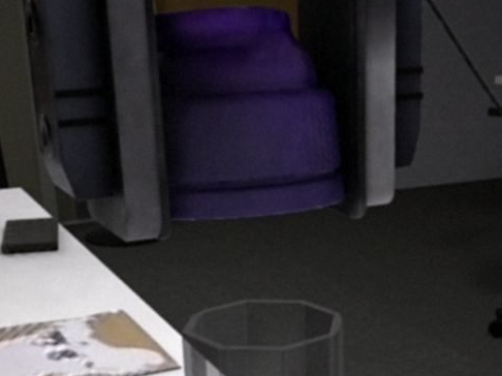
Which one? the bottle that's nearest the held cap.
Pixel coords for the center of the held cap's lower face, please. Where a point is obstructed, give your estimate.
(241,207)
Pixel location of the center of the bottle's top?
(263,322)
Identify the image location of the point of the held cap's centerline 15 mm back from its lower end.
(231,107)
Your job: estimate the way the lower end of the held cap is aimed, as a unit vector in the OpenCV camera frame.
[0.07, 0.96, 0.26]
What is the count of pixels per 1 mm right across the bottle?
6.1
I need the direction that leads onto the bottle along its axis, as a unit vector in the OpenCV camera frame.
[0.01, 0.93, 0.37]
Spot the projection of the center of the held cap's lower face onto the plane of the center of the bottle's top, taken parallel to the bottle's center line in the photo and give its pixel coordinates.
(246,325)
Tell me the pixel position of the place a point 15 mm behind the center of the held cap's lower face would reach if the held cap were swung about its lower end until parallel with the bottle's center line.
(237,108)
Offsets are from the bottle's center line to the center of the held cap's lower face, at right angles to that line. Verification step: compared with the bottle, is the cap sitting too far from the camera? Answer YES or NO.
NO
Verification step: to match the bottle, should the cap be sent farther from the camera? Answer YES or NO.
YES
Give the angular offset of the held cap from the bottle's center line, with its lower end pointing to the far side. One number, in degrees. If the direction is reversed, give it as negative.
-7
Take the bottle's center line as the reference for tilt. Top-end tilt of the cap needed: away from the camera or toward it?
The top end needs tilting 7° toward the camera.
